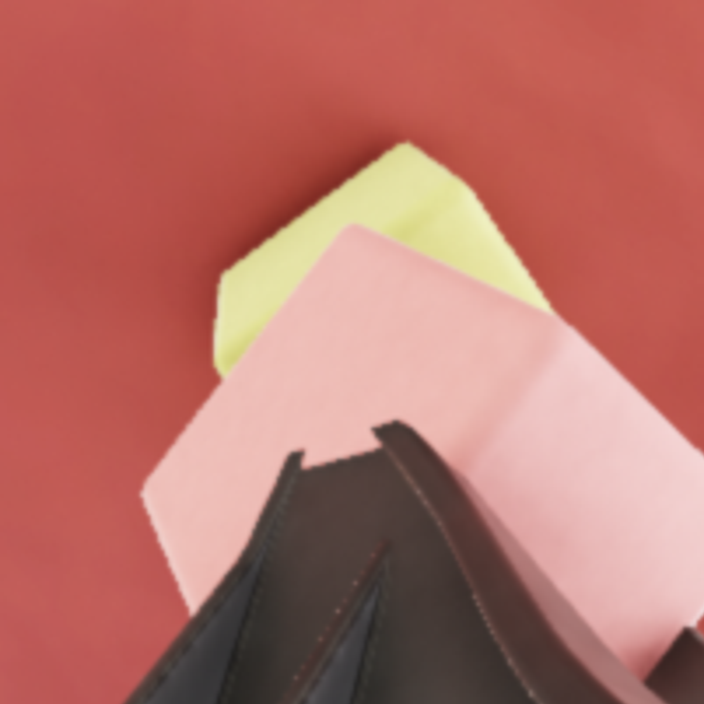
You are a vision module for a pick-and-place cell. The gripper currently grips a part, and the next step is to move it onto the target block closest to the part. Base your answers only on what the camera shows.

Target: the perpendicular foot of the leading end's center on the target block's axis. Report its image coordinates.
[438, 414]
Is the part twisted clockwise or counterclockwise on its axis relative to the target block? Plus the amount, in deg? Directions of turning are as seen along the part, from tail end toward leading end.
12° counterclockwise
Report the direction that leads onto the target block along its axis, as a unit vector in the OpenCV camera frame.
[-0.18, -0.24, 0.95]
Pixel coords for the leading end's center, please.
[362, 441]
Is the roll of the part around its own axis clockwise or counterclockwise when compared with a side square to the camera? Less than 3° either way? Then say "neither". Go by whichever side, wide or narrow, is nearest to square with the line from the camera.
counterclockwise
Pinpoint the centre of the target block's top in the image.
[425, 388]
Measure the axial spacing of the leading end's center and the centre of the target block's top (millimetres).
12.3
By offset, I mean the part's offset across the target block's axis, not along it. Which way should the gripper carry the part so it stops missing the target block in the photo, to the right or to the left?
It should carry it to the right.
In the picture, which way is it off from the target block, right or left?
left
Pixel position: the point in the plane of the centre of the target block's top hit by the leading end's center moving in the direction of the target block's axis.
[354, 413]
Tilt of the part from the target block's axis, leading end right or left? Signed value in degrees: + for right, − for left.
-16
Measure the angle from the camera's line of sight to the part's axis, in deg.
34
